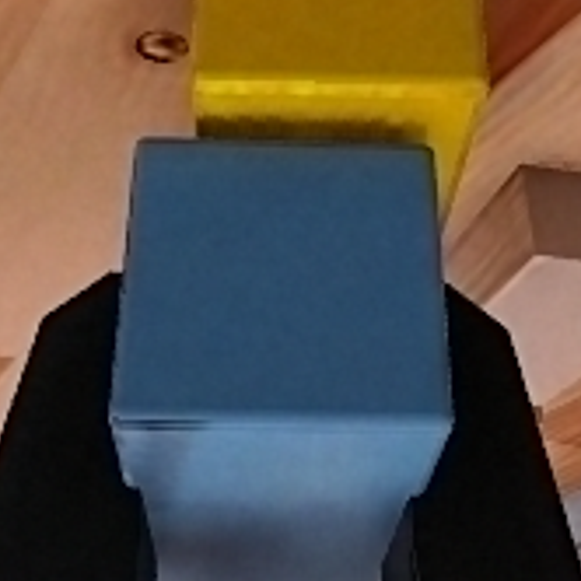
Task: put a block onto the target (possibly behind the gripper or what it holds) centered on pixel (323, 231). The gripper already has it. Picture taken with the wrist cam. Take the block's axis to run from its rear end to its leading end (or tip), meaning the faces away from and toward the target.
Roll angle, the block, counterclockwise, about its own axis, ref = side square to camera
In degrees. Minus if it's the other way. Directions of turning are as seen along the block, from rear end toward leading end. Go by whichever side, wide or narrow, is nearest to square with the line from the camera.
-2

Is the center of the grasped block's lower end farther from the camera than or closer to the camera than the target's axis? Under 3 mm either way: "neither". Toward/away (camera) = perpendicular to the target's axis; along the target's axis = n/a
farther

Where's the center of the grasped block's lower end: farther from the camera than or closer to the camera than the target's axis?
farther

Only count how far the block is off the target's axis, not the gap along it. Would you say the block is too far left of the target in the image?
Yes

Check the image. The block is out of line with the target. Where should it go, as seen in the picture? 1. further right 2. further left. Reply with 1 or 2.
1

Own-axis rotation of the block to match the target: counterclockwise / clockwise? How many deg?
1 degree counterclockwise

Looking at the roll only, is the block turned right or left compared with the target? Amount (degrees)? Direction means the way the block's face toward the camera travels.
1 degree right

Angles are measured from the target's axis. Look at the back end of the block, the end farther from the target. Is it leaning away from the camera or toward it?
Toward it

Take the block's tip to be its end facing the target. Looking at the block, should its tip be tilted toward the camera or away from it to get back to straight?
toward

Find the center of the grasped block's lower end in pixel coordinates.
(275, 280)

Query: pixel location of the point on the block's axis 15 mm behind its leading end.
(274, 404)

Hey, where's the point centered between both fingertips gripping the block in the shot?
(274, 318)

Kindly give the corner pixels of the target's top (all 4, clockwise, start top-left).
(186, 82), (495, 89), (417, 334), (205, 329)

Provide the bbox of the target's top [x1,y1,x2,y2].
[186, 82, 495, 334]

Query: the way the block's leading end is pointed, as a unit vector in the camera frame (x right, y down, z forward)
[0.01, -0.80, 0.60]

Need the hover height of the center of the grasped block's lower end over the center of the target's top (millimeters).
4

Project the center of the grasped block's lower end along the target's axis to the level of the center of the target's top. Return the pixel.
(275, 250)

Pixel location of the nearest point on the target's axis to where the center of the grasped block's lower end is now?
(324, 262)
